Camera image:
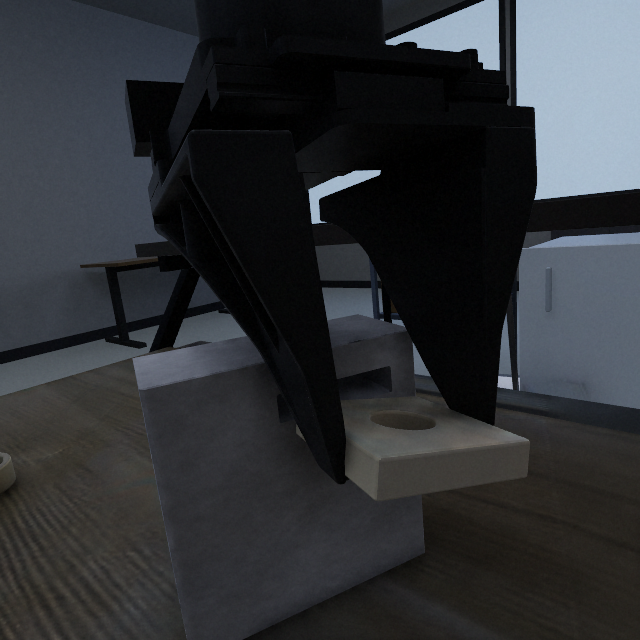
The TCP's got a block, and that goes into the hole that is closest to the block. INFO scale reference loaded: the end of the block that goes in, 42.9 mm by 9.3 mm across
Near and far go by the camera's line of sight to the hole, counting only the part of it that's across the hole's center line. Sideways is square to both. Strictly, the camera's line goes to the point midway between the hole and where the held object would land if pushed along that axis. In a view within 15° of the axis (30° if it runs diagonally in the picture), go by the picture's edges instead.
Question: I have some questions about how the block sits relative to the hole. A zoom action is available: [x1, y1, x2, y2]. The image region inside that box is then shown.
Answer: [210, 290, 510, 590]
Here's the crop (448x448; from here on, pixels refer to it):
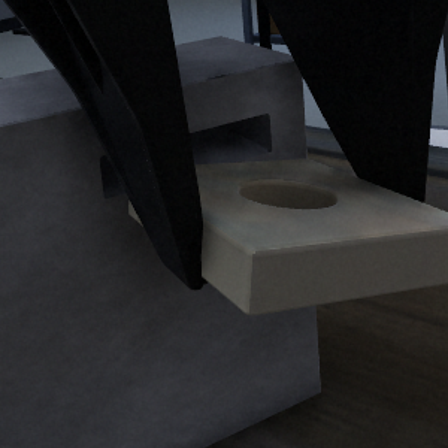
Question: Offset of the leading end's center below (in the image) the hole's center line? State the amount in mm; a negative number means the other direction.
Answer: 1.7
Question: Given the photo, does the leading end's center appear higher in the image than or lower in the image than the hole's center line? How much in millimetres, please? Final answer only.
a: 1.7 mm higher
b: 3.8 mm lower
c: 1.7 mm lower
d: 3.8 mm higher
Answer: c
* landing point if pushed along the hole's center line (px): (191, 163)
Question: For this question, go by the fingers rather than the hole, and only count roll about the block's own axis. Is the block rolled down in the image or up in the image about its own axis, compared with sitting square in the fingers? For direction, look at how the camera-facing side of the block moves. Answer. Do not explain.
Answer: up
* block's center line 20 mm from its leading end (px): (276, 213)
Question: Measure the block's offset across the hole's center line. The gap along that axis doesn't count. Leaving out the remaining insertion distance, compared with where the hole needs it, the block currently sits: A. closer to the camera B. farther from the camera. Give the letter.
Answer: B
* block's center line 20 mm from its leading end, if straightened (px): (278, 220)
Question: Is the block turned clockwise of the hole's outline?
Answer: Yes.
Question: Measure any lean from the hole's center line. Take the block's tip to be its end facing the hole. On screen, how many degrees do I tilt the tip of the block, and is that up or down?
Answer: 2°, up
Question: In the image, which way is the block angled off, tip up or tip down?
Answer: Tip down
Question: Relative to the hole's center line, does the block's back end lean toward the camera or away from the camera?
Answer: toward
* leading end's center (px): (223, 183)
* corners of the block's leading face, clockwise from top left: (128, 167), (308, 157), (306, 198), (126, 213)
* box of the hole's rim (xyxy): [98, 112, 272, 199]
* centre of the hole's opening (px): (191, 153)
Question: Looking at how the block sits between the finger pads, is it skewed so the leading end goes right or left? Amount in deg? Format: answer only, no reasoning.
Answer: 1° right
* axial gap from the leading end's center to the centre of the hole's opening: 14.2 mm
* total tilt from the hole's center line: 4°
